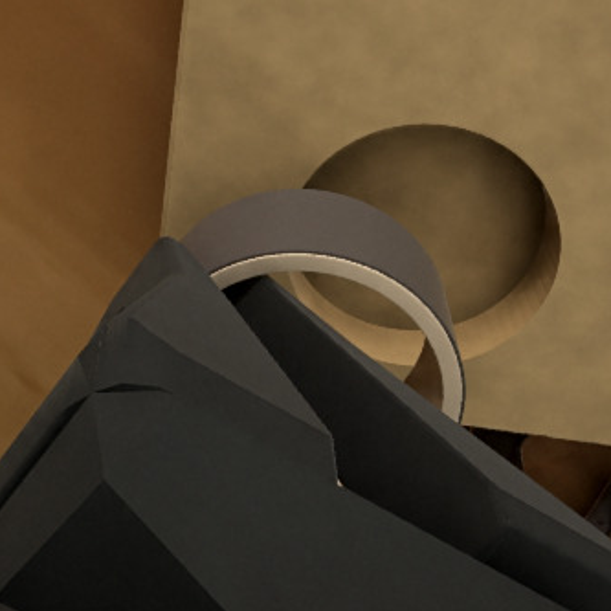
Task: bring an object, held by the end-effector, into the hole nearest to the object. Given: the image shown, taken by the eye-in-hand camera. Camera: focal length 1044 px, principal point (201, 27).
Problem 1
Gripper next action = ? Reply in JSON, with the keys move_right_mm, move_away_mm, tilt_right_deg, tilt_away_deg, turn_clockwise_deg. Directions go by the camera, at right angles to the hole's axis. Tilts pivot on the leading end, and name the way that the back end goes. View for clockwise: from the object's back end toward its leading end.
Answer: {"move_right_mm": 20.4, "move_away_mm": 0.1, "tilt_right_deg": 0, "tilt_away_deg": -1, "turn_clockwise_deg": 0}
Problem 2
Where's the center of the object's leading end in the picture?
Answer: (299, 318)
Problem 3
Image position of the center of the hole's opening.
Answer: (421, 249)
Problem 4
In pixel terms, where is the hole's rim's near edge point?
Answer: (408, 124)
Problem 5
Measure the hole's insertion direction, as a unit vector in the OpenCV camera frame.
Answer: [0.08, -0.30, 0.95]
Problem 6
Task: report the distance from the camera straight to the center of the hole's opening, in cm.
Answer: 18.2 cm
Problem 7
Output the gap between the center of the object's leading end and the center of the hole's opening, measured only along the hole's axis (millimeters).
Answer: 17.4 mm
